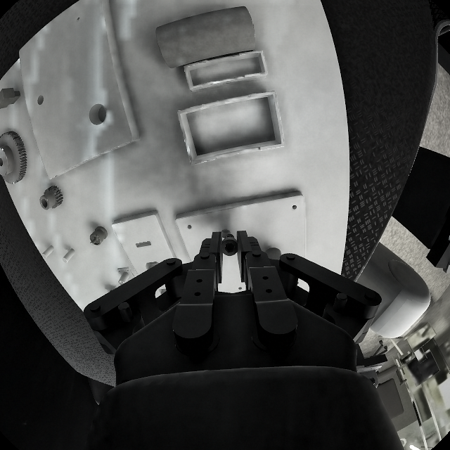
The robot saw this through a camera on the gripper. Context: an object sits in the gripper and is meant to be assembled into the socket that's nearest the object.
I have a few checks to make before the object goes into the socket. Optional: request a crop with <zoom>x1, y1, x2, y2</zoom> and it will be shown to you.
<zoom>200, 180, 300, 280</zoom>
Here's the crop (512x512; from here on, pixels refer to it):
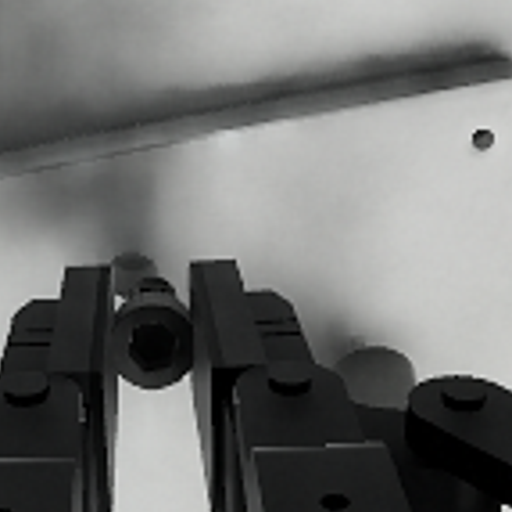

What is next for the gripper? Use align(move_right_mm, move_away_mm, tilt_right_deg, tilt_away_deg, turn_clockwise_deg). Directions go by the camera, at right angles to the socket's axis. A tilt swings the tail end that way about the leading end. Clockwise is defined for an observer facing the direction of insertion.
align(-3.5, -2.1, 0, 20, 0)

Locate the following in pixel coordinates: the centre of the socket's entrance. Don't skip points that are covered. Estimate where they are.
(132, 276)

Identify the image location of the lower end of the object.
(152, 300)

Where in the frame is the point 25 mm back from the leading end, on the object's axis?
(153, 341)

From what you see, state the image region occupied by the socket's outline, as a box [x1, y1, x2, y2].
[105, 254, 158, 298]

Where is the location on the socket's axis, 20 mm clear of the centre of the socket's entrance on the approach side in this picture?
(130, 345)

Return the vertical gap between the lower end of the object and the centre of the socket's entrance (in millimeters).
4.0 mm

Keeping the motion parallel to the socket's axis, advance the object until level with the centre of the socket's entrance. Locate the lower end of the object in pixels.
(152, 287)

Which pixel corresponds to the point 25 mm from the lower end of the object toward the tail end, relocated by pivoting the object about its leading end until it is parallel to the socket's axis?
(152, 393)

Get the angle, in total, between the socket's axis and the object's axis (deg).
20°
